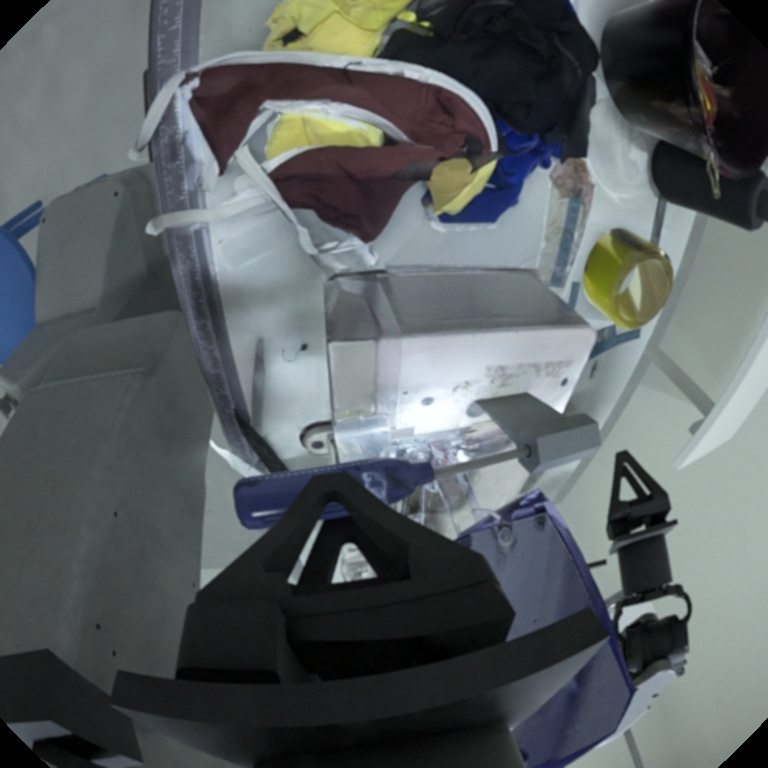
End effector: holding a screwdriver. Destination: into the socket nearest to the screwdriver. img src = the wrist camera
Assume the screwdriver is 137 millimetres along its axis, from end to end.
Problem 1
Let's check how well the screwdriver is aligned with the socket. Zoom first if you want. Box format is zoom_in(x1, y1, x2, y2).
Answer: zoom_in(450, 400, 550, 500)
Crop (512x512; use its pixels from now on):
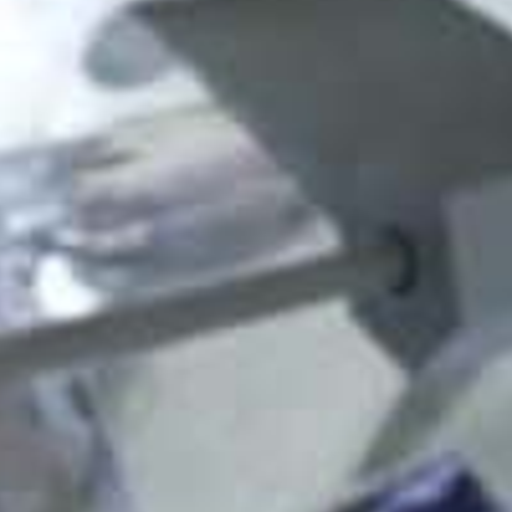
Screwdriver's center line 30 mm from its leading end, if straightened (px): (122, 322)

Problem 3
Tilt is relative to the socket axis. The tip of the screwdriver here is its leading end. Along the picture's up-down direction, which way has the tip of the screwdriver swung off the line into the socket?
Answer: Upward
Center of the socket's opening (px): (394, 259)
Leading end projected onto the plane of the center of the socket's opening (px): (406, 255)

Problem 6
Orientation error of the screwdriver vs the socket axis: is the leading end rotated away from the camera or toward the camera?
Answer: Away

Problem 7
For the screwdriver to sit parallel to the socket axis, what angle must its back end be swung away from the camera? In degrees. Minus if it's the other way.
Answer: 2
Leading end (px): (394, 258)
